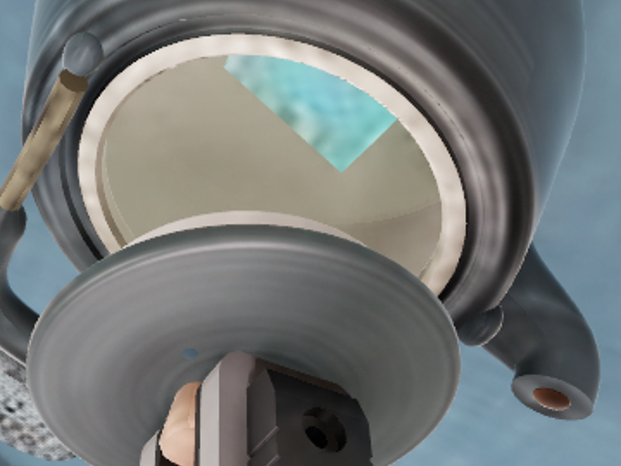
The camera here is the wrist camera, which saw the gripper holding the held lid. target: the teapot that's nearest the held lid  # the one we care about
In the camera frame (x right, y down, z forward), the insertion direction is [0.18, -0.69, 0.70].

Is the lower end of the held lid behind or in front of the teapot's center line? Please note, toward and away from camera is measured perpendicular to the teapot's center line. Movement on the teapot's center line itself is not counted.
behind
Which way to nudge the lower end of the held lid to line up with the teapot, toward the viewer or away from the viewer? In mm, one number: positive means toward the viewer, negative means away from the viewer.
11.3
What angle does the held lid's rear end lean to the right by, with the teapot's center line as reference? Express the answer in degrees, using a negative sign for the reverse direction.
14.5
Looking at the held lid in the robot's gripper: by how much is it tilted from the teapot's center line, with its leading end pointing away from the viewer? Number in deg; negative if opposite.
-0.8
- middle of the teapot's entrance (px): [268, 212]
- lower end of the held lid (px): [246, 324]
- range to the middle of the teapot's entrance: 16.2 cm
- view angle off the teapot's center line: 41.3°
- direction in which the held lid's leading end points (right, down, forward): [-0.06, -0.76, 0.65]
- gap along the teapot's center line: 12.8 mm
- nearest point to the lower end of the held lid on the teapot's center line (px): [248, 268]
